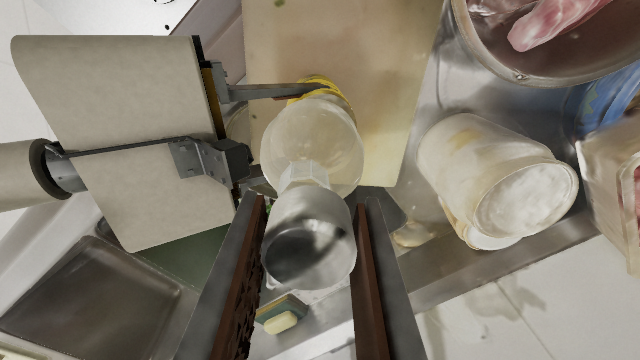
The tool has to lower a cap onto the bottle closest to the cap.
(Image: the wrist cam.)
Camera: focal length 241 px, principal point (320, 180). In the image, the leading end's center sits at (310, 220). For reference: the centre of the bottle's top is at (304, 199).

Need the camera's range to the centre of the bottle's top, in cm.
10.7 cm
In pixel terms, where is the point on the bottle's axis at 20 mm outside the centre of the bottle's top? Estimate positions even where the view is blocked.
(303, 230)
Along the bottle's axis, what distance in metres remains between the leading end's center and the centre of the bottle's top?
0.0180 m
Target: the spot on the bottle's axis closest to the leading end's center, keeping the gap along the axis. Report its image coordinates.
(303, 226)
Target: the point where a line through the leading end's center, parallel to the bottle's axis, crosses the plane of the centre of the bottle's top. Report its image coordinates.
(310, 193)
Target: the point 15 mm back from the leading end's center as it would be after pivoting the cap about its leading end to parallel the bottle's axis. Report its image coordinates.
(310, 250)
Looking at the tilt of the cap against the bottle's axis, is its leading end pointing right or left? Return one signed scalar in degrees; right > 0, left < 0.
1
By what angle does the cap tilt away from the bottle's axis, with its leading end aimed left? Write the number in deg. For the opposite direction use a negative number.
-1
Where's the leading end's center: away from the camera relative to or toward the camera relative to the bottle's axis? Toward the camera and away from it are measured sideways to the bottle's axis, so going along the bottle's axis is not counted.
toward
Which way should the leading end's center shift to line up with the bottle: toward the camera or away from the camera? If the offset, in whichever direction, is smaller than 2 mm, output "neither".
away
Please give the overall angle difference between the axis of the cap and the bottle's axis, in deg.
1°
